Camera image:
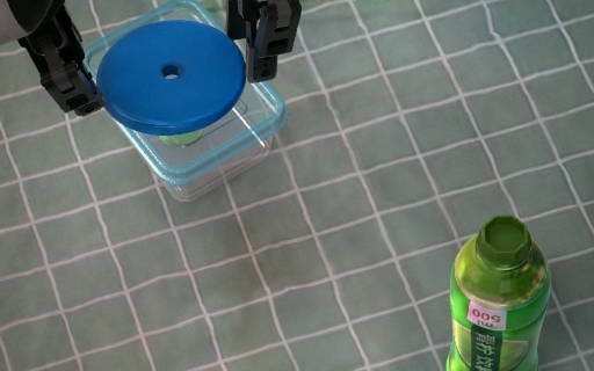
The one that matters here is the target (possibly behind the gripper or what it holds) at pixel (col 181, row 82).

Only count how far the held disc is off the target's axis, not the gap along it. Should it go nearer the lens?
No
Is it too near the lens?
Yes
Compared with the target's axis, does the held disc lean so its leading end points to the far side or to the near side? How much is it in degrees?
near side, 7°
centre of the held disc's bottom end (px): [172, 81]
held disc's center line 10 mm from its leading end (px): [170, 72]
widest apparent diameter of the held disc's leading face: 147 px
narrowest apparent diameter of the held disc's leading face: 107 px
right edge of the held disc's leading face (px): [245, 72]
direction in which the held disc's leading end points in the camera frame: [0.06, 0.64, 0.76]
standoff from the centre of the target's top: 8.4 mm
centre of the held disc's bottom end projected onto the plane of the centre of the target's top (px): [172, 88]
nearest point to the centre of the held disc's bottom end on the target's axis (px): [180, 75]
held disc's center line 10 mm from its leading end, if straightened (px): [171, 73]
